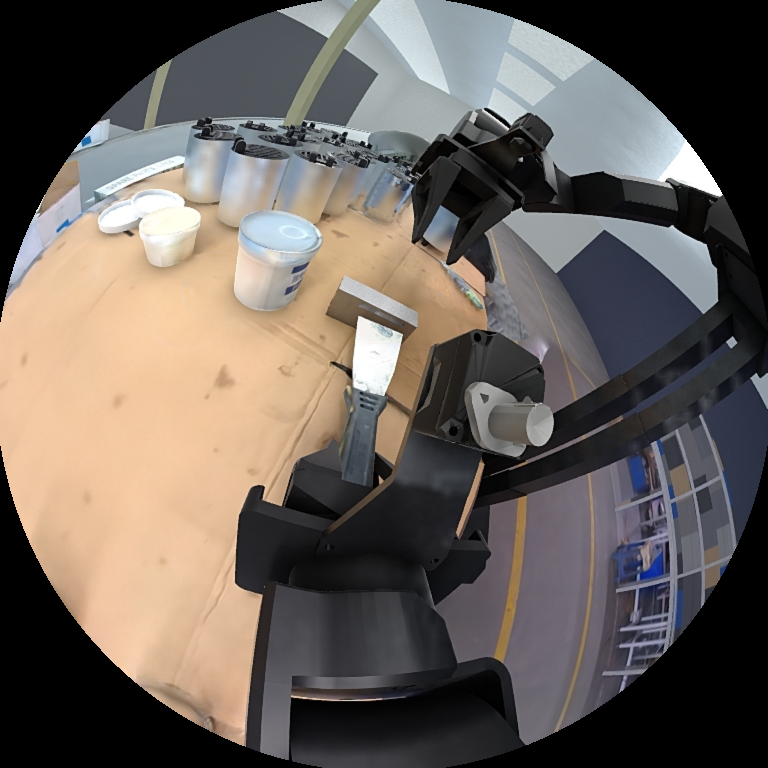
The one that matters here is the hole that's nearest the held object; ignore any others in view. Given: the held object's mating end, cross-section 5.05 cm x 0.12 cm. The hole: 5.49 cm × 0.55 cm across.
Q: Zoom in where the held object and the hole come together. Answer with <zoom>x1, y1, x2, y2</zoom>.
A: <zoom>210, 220, 500, 510</zoom>
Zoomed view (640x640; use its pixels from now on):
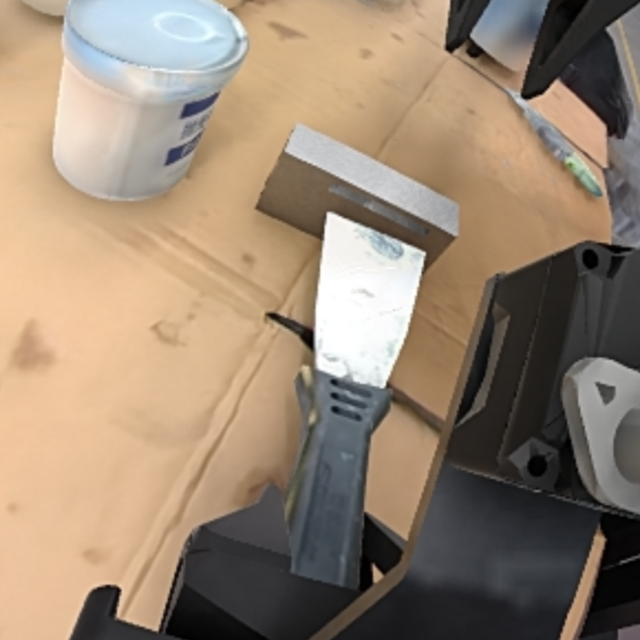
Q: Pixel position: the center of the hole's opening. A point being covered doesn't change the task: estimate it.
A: (380, 209)
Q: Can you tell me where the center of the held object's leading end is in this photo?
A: (377, 232)
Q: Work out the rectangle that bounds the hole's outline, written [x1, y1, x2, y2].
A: [328, 181, 430, 237]
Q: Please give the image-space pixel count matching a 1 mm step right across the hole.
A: 2.0
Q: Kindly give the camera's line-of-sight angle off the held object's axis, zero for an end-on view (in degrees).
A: 36
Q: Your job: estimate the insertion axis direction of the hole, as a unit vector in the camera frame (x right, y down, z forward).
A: [0.11, -0.80, 0.59]
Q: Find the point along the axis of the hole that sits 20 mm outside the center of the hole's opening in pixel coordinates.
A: (375, 236)
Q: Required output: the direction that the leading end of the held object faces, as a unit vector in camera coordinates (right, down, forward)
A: [0.11, -0.74, 0.67]
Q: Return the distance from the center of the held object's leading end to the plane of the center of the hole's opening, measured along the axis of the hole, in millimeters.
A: 17.8
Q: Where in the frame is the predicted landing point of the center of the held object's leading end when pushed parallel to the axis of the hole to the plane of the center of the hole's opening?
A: (381, 209)
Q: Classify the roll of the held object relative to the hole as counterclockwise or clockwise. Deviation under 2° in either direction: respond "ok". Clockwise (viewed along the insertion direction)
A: Counterclockwise
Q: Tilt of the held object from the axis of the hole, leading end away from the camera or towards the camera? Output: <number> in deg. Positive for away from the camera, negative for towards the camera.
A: +5
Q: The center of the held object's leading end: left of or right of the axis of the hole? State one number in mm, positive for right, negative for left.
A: +0.4
